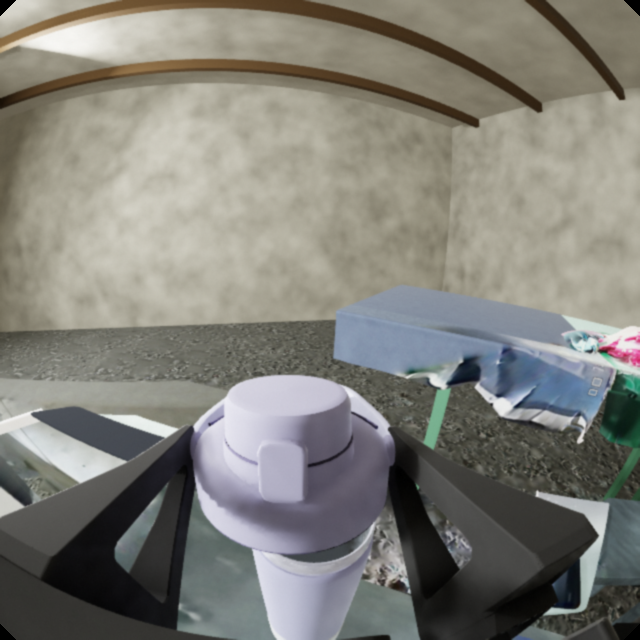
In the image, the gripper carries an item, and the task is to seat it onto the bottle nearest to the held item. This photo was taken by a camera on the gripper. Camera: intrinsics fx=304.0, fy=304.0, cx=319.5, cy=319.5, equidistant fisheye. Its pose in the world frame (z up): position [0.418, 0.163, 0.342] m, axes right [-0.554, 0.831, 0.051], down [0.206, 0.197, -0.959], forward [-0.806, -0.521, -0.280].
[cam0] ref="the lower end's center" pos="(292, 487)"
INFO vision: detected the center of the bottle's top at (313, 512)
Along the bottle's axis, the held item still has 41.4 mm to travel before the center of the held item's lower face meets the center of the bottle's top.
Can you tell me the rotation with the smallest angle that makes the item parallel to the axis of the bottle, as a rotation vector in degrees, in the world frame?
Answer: [-7, 7, 0]
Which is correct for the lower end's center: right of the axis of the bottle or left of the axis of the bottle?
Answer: Left
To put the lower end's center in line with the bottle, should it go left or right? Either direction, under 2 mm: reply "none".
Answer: Right
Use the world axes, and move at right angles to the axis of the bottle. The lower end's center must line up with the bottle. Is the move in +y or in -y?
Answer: -y
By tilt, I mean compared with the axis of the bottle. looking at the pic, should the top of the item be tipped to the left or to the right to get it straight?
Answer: right
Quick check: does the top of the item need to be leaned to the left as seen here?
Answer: No.
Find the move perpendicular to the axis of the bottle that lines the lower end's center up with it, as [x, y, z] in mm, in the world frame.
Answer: [-21.3, -3.2, 0.0]
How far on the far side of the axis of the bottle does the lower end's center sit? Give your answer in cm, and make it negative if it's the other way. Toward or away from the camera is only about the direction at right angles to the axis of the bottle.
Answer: -1.9
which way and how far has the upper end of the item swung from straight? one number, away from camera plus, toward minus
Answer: +10°
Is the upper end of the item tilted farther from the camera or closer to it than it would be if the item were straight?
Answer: farther
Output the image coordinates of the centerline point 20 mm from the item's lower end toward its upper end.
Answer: (290, 443)
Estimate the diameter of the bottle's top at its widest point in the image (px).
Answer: 126
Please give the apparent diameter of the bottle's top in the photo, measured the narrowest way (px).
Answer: 94
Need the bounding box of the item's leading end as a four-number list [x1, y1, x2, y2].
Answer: [200, 444, 385, 555]
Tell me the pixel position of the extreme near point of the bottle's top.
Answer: (313, 566)
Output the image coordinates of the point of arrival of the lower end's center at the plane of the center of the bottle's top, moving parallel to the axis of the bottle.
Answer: (292, 542)
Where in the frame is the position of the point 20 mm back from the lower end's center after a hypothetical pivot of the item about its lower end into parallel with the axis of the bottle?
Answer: (292, 449)
